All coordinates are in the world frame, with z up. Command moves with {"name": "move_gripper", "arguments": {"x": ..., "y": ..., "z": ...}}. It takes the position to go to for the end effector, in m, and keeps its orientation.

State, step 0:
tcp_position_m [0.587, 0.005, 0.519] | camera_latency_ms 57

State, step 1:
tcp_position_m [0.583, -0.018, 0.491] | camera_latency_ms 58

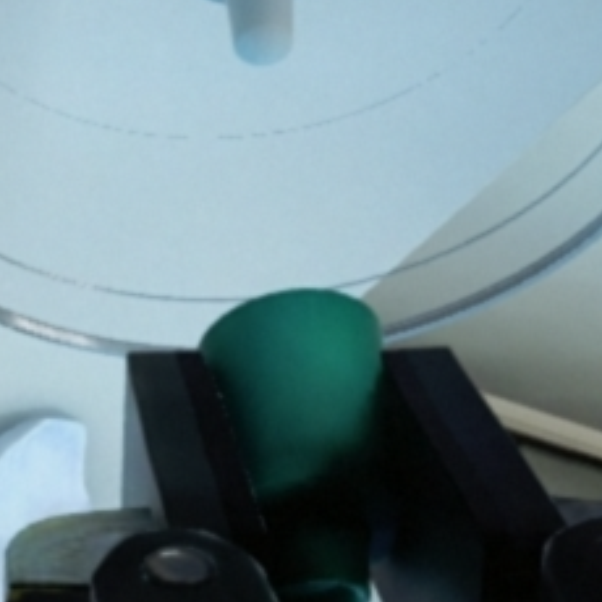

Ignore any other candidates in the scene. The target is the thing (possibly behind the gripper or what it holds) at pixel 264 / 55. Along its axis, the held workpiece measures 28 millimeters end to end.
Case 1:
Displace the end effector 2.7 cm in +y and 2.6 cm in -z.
{"name": "move_gripper", "arguments": {"x": 0.583, "y": 0.009, "z": 0.465}}
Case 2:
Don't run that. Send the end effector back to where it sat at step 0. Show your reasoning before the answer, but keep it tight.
Now at [0.583, -0.018, 0.491]
Move by [0.004, 0.023, 0.028]
x: 0.583 + 0.004 = 0.587
y: -0.018 + 0.023 = 0.005
z: 0.491 + 0.028 = 0.519
Answer: {"name": "move_gripper", "arguments": {"x": 0.587, "y": 0.005, "z": 0.519}}
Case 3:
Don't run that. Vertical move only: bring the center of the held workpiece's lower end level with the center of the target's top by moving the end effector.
{"name": "move_gripper", "arguments": {"x": 0.583, "y": -0.018, "z": 0.461}}
